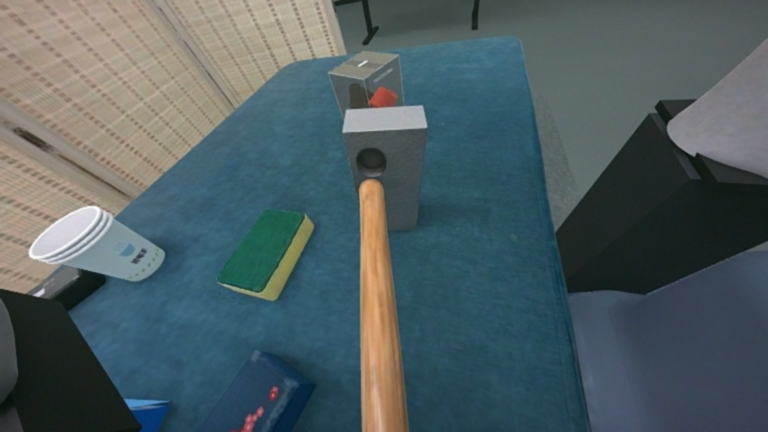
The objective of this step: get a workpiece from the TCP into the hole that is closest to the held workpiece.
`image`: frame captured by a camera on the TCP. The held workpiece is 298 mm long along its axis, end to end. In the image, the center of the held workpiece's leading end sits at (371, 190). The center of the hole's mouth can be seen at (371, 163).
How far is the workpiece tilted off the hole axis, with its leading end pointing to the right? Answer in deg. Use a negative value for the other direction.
-3
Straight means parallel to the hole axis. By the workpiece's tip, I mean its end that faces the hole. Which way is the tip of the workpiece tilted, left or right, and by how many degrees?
Left, 3 degrees
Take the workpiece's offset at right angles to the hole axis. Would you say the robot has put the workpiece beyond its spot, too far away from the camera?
Yes
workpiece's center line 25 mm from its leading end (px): (372, 211)
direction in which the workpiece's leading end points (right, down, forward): [-0.08, -0.74, 0.67]
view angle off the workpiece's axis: 41 deg
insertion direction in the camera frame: [-0.01, -0.80, 0.60]
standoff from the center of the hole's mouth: 22.4 mm
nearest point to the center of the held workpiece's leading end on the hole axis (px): (370, 181)
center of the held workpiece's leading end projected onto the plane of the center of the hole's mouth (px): (372, 172)
